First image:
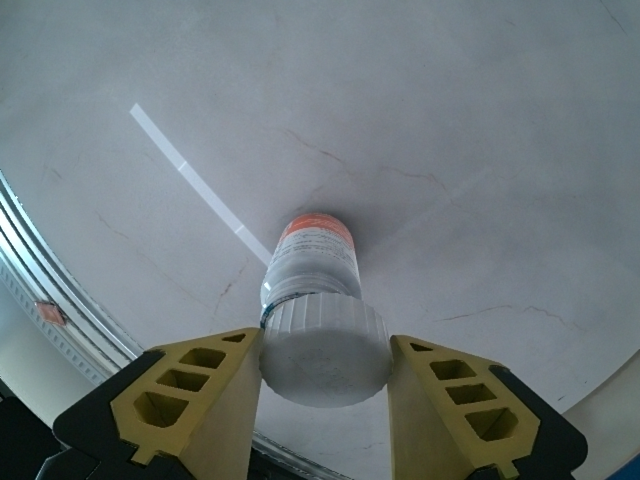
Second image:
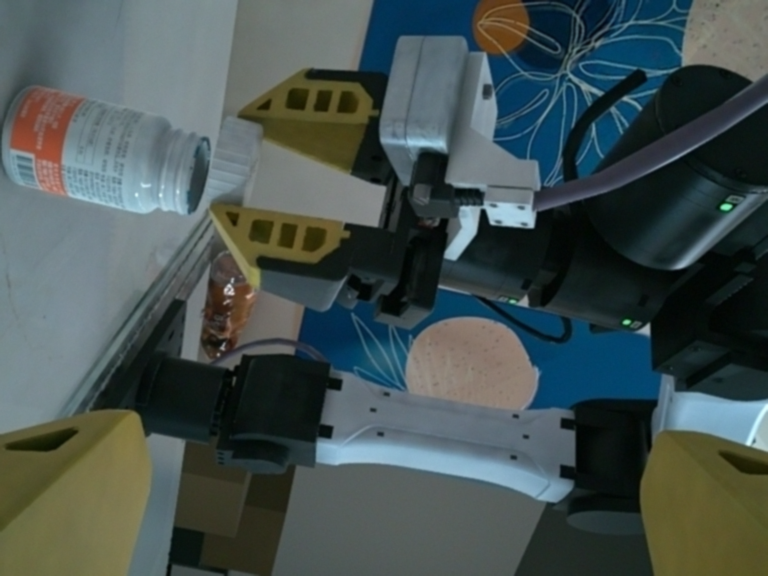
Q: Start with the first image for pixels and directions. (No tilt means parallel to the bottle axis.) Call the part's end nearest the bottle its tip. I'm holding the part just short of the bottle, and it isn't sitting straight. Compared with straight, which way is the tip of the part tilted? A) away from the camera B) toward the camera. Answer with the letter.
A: B

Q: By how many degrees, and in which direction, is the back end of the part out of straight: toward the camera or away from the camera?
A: 2°, away from the camera

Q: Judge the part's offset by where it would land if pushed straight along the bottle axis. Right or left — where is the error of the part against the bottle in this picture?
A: Right

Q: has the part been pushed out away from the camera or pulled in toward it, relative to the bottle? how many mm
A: pulled in toward the camera, 3.0 mm
